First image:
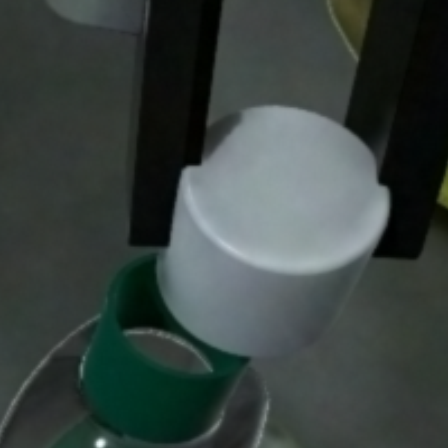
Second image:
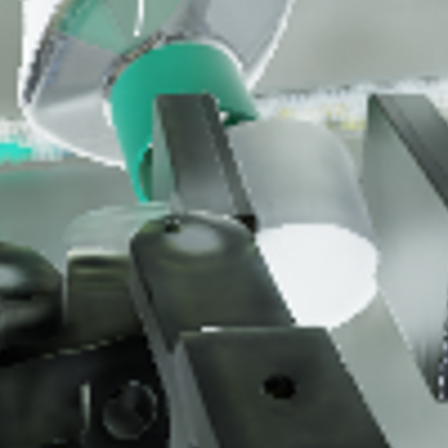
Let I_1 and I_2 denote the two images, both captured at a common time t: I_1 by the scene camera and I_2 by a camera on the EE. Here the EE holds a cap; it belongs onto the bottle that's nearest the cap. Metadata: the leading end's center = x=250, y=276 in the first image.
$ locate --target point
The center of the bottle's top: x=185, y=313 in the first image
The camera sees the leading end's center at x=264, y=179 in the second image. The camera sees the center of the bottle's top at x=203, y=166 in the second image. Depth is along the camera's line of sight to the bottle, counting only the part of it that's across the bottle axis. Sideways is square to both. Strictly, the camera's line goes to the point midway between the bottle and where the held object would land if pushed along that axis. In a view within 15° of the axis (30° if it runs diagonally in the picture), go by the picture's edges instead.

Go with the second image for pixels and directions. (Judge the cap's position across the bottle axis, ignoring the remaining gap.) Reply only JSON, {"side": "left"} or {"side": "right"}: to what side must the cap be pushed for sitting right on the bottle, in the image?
{"side": "left"}

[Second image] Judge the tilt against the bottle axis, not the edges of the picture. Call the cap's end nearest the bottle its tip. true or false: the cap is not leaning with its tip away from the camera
true

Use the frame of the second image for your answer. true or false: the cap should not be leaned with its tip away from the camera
false
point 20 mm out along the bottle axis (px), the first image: x=233, y=205
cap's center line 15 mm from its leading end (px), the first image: x=280, y=201
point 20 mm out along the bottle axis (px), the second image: x=244, y=268
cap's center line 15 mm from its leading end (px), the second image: x=286, y=266
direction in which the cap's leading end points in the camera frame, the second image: [-0.06, -0.68, 0.73]
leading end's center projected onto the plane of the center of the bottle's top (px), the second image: x=250, y=149
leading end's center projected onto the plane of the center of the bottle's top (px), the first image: x=234, y=307

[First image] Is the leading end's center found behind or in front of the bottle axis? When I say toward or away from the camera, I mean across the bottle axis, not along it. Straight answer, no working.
behind

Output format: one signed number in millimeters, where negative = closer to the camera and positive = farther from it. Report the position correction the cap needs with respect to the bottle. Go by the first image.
-4.3
